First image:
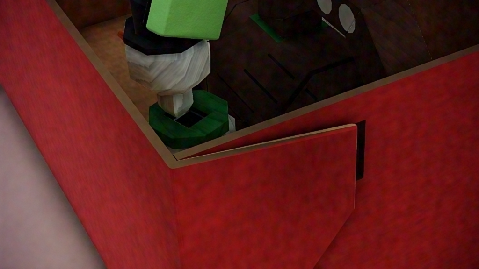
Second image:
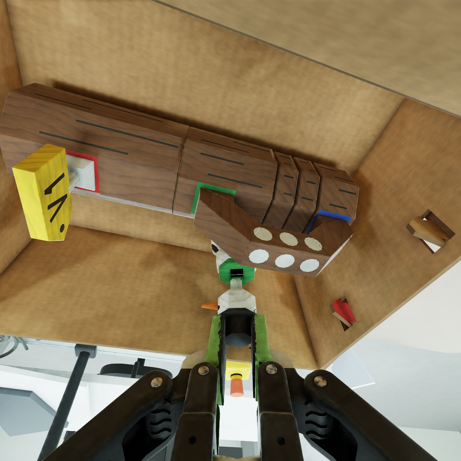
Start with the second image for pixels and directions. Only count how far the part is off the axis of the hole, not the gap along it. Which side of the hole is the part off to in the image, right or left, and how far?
Left, 1 mm
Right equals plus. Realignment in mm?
1 mm
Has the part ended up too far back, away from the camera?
Yes
